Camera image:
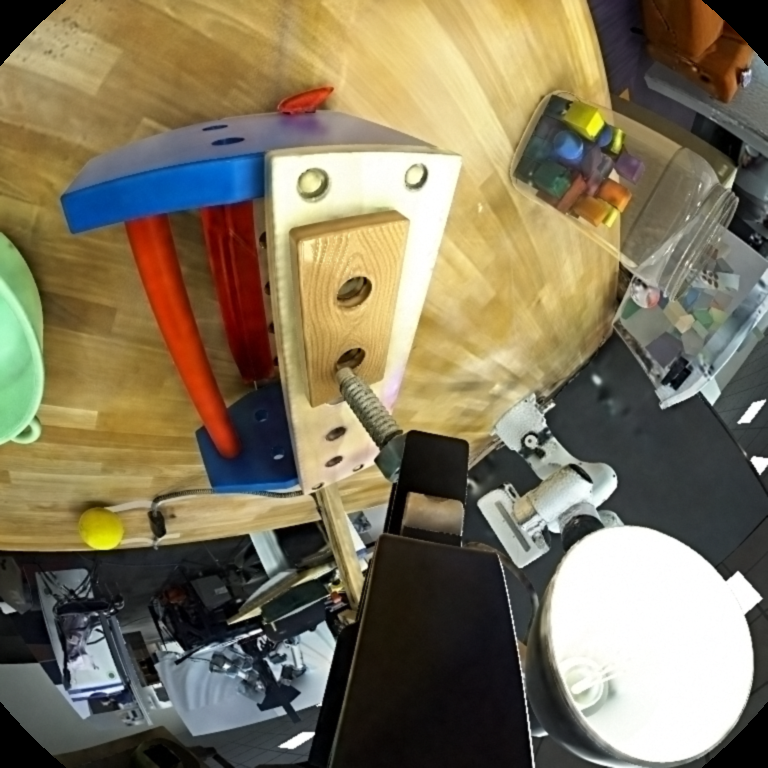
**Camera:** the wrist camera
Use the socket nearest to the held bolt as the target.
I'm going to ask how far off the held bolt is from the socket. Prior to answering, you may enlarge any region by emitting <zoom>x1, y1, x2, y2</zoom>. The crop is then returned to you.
<zoom>260, 310, 410, 460</zoom>
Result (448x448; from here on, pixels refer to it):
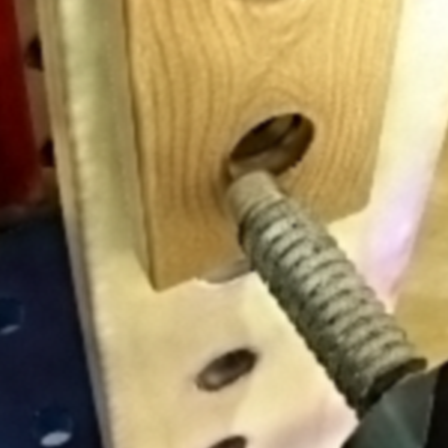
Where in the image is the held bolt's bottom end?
(247, 188)
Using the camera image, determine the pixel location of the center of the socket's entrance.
(271, 150)
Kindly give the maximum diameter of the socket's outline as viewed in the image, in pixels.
94 px
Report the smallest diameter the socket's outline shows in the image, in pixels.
54 px
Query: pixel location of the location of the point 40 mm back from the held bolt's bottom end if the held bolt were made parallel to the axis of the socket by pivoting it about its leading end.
(392, 413)
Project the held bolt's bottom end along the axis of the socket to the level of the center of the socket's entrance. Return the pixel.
(238, 174)
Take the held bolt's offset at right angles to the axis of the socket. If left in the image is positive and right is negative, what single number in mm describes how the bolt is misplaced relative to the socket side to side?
+6.0 mm
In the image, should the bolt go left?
No
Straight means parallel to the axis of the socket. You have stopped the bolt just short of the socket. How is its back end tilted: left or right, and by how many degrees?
Right, 2°
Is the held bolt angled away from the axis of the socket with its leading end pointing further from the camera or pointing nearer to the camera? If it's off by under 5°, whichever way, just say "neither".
neither
